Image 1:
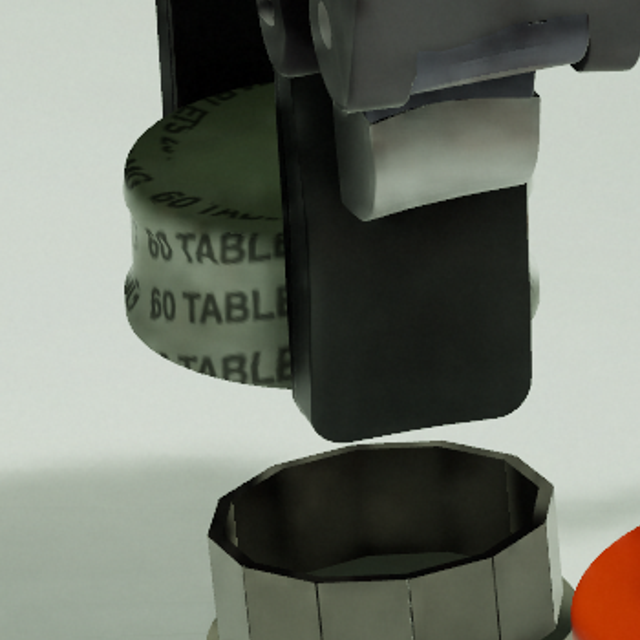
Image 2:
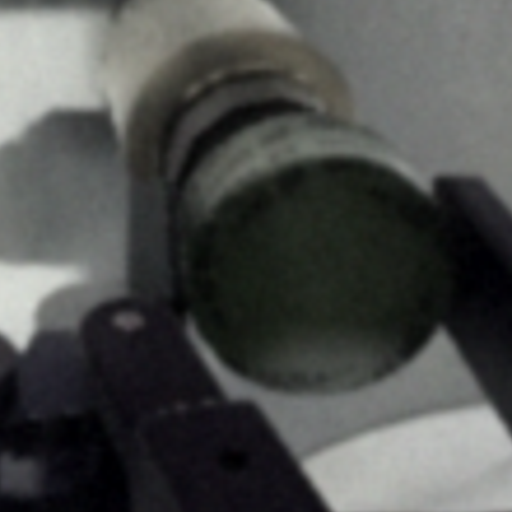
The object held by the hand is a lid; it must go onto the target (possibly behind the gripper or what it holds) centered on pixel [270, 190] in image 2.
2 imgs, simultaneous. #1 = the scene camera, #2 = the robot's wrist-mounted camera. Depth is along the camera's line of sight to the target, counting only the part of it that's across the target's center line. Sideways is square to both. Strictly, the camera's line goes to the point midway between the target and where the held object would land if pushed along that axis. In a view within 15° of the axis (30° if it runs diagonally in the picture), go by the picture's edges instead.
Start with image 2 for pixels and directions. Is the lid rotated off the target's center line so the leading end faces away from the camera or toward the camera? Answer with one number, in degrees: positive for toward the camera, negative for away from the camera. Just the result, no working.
1

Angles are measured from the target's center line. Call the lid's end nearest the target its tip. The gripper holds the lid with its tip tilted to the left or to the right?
The tip is tilted to the right.

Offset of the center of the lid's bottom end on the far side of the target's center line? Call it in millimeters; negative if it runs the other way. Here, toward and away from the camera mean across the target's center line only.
-2.2

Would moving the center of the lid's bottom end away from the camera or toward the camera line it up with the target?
Away
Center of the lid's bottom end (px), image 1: x=332, y=299
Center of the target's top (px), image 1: x=380, y=508
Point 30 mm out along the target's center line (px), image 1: x=346, y=219
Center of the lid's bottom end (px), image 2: x=302, y=232
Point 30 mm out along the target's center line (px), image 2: x=317, y=268
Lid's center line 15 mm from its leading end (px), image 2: x=322, y=283
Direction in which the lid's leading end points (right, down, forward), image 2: [-0.02, -0.30, 0.95]
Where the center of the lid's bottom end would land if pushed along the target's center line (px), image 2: x=268, y=177
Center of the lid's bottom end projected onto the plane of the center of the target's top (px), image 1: x=357, y=514

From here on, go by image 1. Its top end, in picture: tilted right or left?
right

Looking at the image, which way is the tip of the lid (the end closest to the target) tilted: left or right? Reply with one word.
left
